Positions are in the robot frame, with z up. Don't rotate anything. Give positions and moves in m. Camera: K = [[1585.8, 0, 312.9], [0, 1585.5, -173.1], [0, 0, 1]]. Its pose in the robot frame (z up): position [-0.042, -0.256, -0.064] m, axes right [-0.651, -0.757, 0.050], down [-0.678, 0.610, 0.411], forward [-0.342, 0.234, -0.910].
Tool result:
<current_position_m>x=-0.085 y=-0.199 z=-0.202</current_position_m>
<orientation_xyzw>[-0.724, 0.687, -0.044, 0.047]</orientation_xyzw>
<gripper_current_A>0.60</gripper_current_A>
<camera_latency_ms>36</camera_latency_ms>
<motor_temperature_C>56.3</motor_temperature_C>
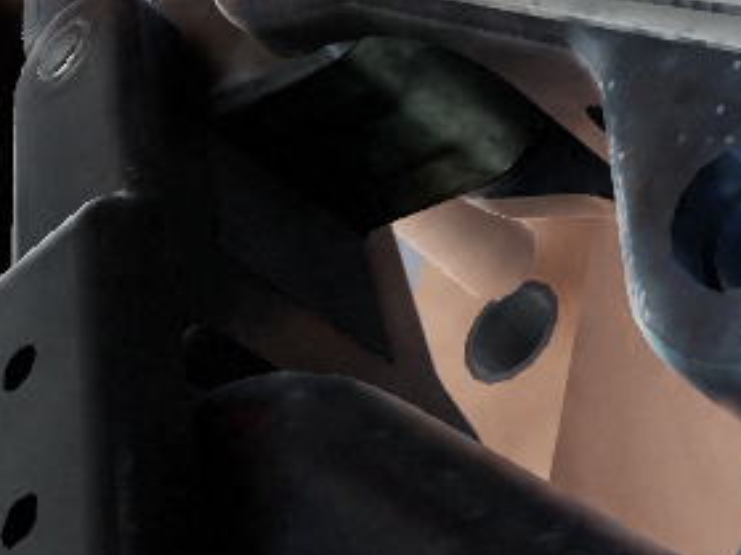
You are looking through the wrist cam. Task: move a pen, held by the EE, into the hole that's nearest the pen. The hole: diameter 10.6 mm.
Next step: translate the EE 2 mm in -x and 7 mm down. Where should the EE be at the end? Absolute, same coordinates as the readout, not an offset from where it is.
x=-0.087 y=-0.199 z=-0.209
